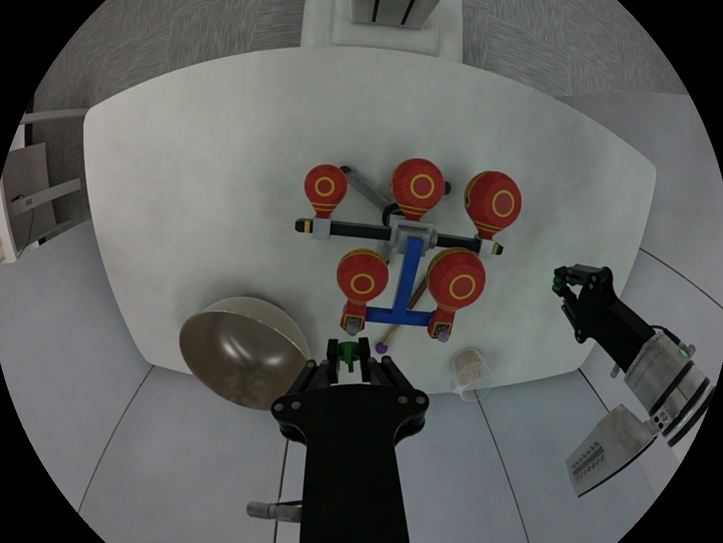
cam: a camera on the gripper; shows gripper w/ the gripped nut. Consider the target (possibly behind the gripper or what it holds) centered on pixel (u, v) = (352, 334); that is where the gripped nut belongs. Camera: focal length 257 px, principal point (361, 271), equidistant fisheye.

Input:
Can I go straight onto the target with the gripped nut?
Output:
No. Tilt the gripped nut's back end 26° towards the camera, pivoting on its leading end. Shift the gripped nut 2.8 mm right. Then guide it straight on.
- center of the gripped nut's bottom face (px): (349, 345)
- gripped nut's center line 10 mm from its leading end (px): (349, 357)
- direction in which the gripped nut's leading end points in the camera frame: [-0.04, -0.80, 0.60]
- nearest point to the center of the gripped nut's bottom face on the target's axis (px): (352, 345)
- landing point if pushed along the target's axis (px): (349, 334)
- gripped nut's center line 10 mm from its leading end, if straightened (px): (348, 354)
